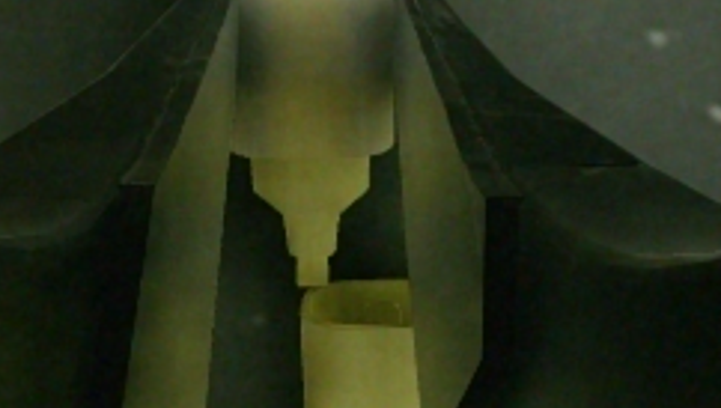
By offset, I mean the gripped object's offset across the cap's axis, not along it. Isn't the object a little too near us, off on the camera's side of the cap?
No

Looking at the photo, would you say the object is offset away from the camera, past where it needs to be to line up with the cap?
Yes

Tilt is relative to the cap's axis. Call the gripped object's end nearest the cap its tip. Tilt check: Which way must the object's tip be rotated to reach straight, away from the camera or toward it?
The tip must be rotated 4° toward the camera.

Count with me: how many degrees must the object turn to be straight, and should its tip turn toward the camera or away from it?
4 degrees, toward the camera.

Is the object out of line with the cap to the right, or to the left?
left

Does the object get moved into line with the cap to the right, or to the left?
right
